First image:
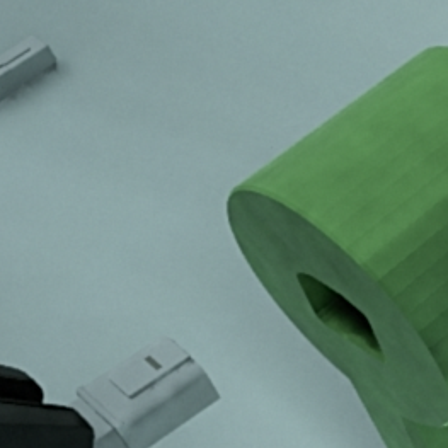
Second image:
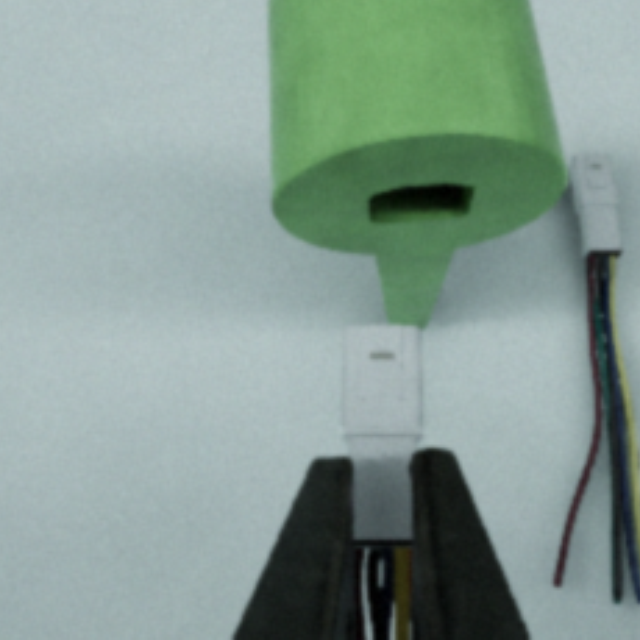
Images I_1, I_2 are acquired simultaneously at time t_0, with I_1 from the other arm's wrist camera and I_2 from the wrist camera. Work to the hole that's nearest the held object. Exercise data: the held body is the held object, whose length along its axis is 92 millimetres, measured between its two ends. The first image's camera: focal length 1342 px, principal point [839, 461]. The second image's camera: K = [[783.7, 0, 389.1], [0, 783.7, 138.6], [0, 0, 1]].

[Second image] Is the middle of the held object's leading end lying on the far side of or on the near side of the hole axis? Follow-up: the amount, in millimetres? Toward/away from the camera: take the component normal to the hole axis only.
near side, 3.4 mm
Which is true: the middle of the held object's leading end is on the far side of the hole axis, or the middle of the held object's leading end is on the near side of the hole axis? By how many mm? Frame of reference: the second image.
near side, 3.4 mm
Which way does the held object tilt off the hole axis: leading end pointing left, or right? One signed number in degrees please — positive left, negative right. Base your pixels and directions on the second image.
-7
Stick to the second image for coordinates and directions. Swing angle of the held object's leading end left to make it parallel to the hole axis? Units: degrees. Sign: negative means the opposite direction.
+7
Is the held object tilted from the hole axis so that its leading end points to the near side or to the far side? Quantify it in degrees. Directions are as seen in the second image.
far side, 1 degree
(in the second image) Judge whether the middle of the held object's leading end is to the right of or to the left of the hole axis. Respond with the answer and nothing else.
left
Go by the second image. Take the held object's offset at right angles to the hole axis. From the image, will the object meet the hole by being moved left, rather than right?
No
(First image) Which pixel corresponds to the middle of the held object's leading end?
[192, 363]
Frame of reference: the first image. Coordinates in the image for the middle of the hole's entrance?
[339, 314]
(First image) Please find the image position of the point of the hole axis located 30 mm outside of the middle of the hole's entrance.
[180, 445]
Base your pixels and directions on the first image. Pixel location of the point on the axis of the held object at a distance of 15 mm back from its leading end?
[98, 424]
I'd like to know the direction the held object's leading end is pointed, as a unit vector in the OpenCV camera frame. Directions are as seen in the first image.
[0.68, -0.60, 0.42]
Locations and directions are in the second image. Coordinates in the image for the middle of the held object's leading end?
[382, 331]
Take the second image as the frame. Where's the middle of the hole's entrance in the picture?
[420, 204]
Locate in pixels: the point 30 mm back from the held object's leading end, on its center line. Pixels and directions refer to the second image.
[372, 575]
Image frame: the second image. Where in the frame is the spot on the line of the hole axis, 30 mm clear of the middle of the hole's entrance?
[444, 402]
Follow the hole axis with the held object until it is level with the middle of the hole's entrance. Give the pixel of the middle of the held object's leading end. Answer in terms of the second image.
[371, 200]
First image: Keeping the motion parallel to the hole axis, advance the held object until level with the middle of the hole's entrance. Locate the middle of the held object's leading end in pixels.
[299, 279]
